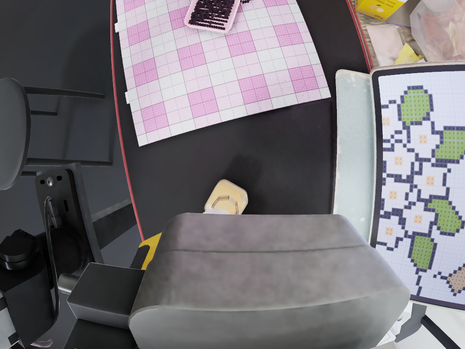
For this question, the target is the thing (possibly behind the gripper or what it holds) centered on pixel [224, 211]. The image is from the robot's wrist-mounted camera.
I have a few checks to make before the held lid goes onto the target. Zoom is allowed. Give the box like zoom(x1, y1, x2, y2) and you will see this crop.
zoom(180, 170, 280, 270)
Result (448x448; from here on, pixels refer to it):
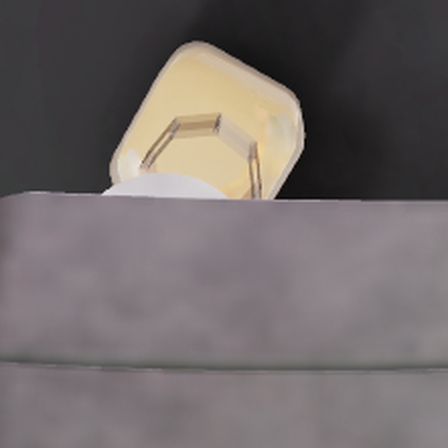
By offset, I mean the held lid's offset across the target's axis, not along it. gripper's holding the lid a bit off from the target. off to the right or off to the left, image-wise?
to the left
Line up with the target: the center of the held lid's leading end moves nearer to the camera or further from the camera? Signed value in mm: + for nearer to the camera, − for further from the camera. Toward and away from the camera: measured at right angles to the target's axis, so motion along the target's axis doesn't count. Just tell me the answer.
+3
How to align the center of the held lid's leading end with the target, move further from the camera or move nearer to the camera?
Nearer
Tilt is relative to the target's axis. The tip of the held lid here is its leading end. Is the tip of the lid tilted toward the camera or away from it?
away
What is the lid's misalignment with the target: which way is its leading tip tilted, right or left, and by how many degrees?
Left, 8 degrees
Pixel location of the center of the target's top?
[199, 187]
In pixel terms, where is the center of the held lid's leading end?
[162, 264]
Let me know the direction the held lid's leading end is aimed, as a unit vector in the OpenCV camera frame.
[-0.12, -0.06, 0.99]
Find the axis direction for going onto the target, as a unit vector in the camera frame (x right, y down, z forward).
[0.04, -0.10, 0.99]
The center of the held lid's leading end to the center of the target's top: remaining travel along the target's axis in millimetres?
36 mm
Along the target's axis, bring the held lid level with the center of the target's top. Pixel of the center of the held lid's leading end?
[182, 199]
